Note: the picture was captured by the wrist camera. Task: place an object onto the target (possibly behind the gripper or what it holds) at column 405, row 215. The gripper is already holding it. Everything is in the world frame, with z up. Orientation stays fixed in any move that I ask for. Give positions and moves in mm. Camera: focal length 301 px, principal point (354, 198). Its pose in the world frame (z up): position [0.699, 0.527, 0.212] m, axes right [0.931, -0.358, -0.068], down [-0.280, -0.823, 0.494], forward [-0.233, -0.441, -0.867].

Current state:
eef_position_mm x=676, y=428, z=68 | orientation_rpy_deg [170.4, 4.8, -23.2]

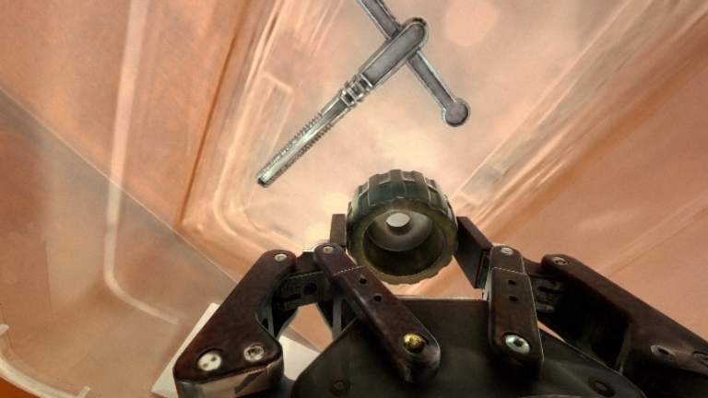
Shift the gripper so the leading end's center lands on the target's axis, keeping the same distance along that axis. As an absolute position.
x=680, y=426, z=68

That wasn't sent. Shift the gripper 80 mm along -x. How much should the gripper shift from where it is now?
x=-80, y=0, z=0
